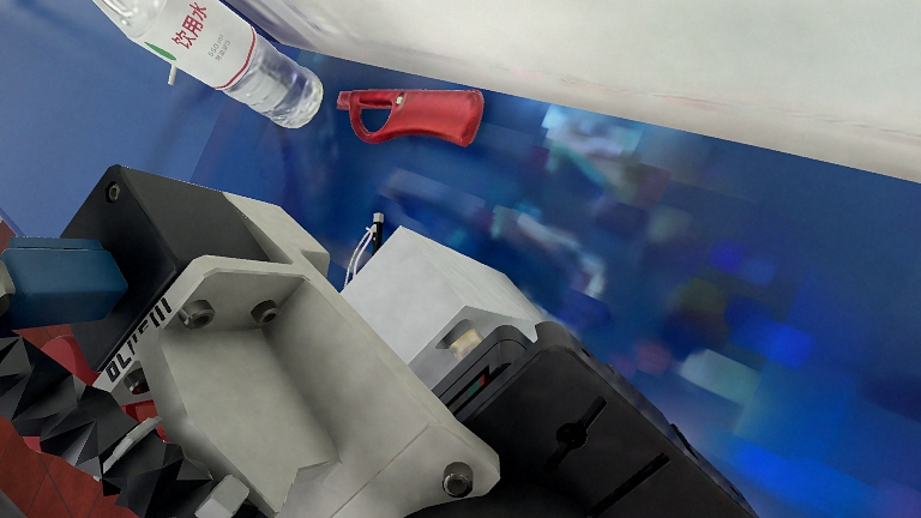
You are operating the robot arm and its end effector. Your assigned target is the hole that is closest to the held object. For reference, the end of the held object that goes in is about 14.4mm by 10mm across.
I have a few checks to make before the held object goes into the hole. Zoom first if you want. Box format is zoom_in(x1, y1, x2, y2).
zoom_in(390, 270, 510, 390)
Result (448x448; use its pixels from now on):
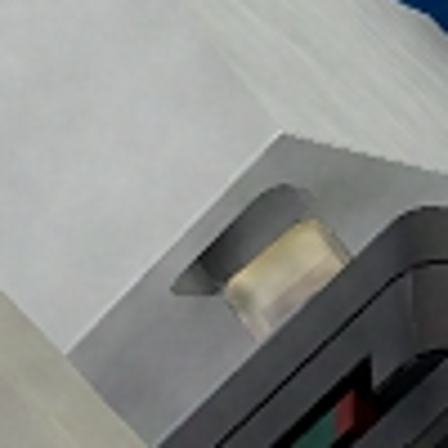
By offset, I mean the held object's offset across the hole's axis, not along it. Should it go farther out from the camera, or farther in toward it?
Farther in toward the camera, 2.8 mm.
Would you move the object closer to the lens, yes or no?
Yes
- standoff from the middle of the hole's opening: 2.3 mm
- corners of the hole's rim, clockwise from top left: (271, 181), (325, 191), (220, 297), (160, 294)
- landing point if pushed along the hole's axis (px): (260, 240)
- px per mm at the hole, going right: 8.6
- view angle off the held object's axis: 71°
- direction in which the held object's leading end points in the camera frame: [-0.57, -0.69, 0.45]
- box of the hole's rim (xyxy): [160, 181, 325, 297]
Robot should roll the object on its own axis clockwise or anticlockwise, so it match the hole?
anticlockwise
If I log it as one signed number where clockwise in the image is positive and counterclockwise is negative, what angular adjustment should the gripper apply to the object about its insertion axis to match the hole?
-10°
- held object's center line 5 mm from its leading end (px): (295, 287)
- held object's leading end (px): (271, 254)
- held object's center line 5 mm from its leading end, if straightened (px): (296, 286)
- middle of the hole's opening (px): (244, 242)
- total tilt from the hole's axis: 1°
